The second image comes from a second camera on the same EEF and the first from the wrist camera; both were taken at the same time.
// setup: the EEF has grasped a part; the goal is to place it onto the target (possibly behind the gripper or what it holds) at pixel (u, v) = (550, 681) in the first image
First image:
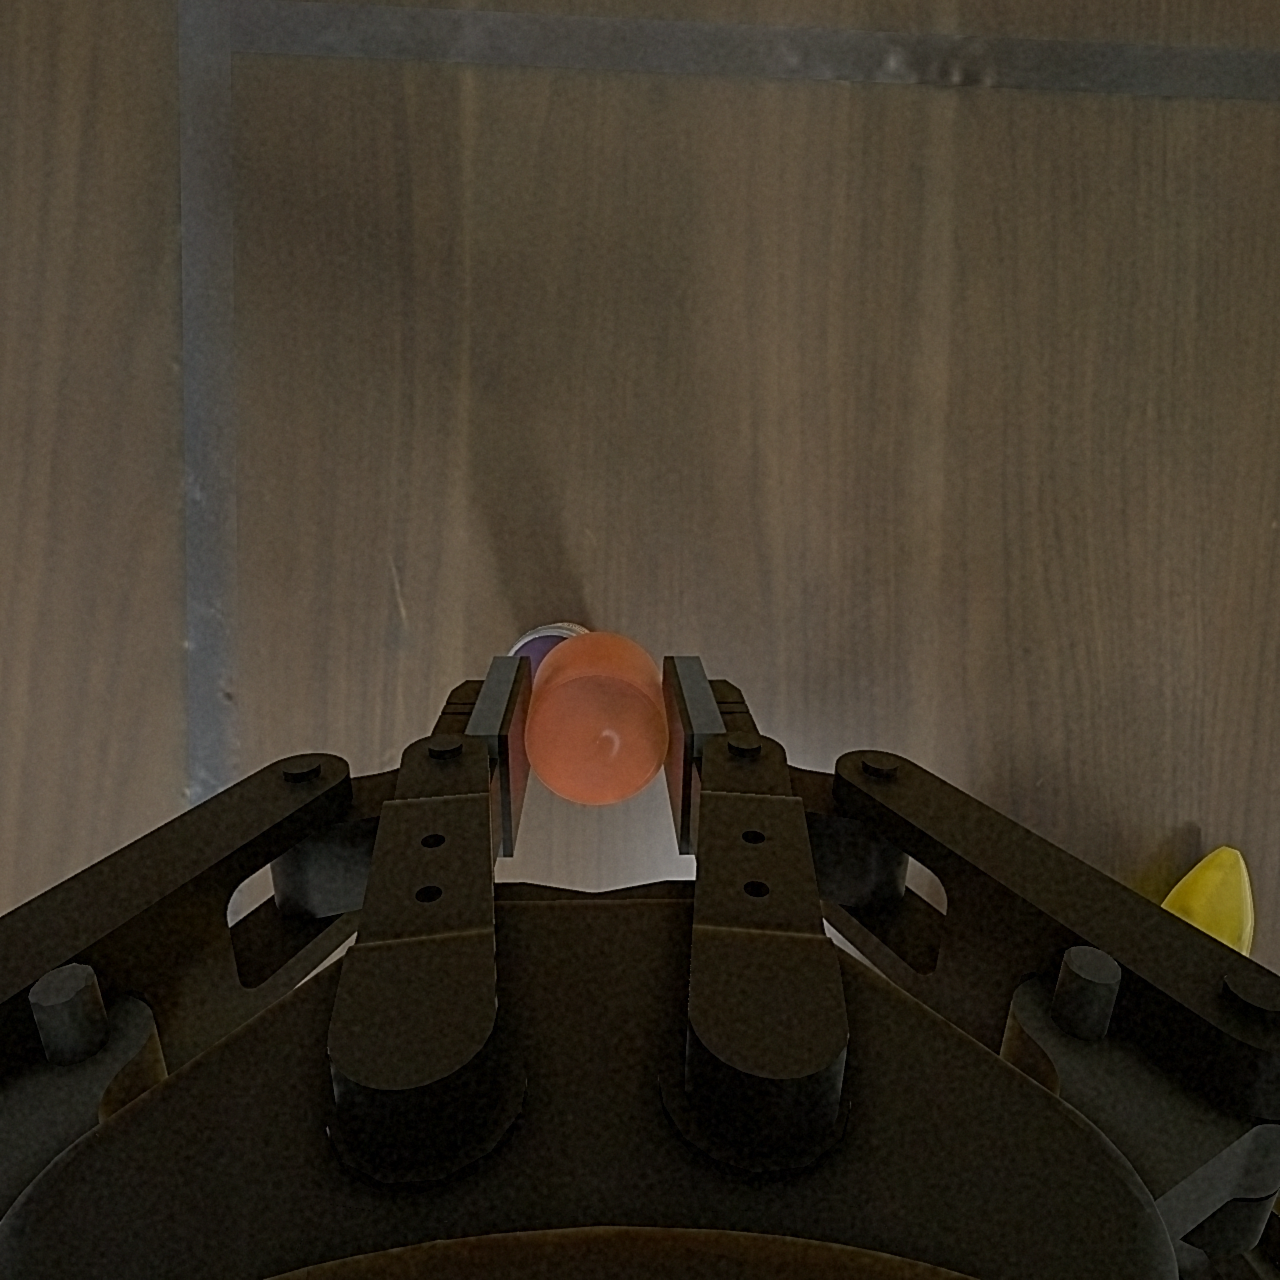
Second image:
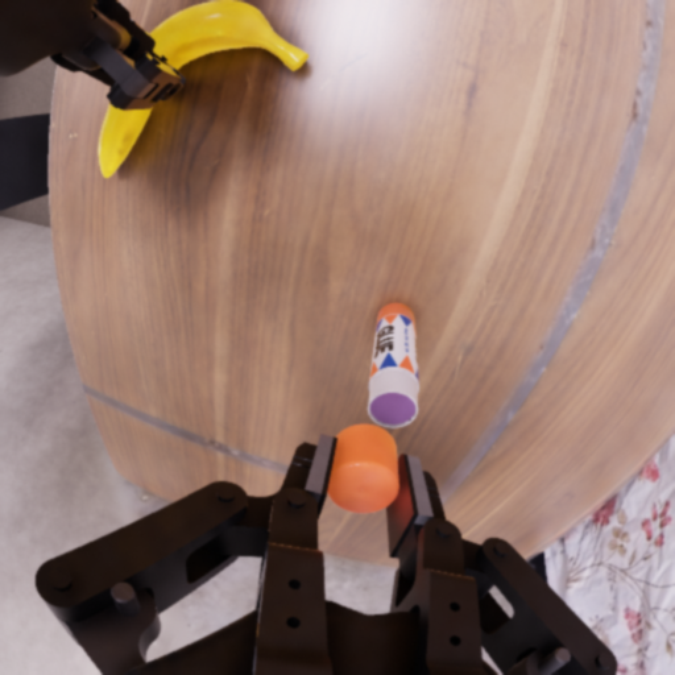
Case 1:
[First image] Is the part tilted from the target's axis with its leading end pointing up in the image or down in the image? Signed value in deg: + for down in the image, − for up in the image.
-15
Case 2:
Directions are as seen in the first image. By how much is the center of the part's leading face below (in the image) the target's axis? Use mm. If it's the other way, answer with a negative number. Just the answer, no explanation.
+0.3
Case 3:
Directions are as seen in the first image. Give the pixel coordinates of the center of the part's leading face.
(598, 693)
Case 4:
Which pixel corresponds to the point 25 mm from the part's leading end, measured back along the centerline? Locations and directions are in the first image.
(596, 742)
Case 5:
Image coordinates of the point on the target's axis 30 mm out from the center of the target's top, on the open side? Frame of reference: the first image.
(542, 692)
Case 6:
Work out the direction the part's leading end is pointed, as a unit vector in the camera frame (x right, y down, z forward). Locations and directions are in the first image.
[-0.04, -0.29, 0.96]
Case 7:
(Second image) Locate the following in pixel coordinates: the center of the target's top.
(392, 410)
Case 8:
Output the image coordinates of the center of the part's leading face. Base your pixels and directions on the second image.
(364, 451)
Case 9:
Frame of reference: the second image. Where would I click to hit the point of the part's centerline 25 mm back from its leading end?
(362, 490)
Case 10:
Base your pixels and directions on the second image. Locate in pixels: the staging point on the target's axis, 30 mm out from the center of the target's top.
(390, 458)
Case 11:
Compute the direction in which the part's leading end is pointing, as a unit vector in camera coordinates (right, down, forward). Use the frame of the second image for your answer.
[0.09, -0.29, 0.95]
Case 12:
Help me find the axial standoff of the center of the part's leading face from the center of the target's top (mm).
29.5 mm
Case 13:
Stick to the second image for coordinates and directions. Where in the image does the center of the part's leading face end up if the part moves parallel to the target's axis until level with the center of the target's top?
(370, 404)
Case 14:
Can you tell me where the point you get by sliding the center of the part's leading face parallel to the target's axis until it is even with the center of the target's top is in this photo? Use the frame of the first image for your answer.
(597, 682)
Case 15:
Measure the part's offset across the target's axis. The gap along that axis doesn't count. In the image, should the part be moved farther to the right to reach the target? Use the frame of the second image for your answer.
Yes
